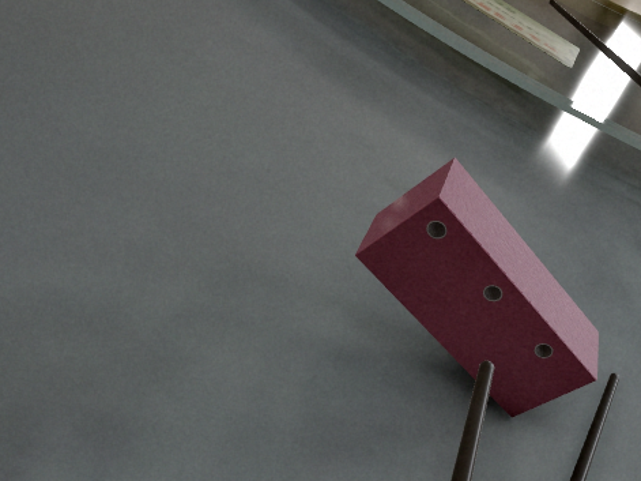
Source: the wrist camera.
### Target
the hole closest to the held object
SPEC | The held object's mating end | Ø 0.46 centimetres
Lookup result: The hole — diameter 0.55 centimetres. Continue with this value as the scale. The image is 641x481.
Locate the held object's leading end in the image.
x=487, y=364

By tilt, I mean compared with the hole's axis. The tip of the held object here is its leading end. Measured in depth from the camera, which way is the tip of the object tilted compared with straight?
Toward the camera

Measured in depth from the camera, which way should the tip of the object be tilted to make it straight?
Away from the camera

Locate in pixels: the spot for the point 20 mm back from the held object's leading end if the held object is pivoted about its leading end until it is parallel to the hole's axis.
x=477, y=413

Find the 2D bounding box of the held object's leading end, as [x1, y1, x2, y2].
[479, 358, 494, 369]

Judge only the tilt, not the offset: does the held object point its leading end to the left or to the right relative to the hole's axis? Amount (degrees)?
1 degree right

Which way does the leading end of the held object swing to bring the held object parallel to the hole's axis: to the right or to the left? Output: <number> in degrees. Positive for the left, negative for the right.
+1

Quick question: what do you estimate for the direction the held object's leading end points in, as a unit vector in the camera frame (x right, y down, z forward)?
[0.20, -0.67, 0.71]

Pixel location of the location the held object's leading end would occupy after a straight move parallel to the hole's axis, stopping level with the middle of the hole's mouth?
x=501, y=295

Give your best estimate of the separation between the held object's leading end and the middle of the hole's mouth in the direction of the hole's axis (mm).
34.5

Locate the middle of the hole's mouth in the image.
x=492, y=293

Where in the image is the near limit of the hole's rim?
x=494, y=286

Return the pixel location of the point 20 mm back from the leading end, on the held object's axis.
x=475, y=415
